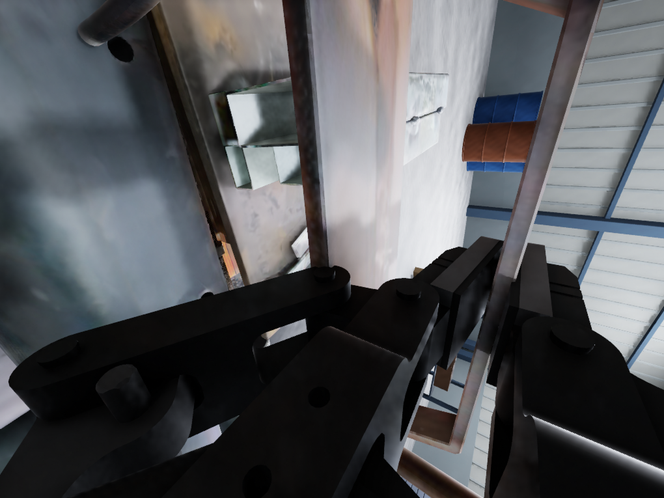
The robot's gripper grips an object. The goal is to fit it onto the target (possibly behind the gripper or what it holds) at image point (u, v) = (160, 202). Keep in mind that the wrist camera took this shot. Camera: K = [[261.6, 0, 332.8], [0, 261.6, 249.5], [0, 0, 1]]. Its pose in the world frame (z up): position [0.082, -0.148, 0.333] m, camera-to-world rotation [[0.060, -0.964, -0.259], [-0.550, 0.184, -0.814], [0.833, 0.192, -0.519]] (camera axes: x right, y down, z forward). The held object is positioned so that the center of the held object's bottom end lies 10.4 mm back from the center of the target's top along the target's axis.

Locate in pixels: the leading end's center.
(145, 203)

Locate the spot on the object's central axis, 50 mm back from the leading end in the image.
(181, 212)

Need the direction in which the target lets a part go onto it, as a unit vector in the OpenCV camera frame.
[-0.83, -0.19, 0.52]

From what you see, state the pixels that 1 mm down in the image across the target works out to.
1.3

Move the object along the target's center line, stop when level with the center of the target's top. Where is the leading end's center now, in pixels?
(138, 201)

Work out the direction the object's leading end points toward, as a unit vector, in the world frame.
[0.01, -0.01, -1.00]

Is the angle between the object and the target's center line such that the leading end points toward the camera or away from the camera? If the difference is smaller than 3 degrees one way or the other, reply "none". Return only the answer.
none

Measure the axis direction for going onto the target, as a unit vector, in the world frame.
[0.00, 0.00, -1.00]

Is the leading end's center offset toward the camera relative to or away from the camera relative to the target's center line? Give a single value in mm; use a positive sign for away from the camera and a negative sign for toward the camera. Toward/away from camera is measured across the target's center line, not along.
-14.3

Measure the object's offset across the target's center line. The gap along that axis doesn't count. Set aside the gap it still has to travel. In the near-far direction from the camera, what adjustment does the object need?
Move it farther from the camera.
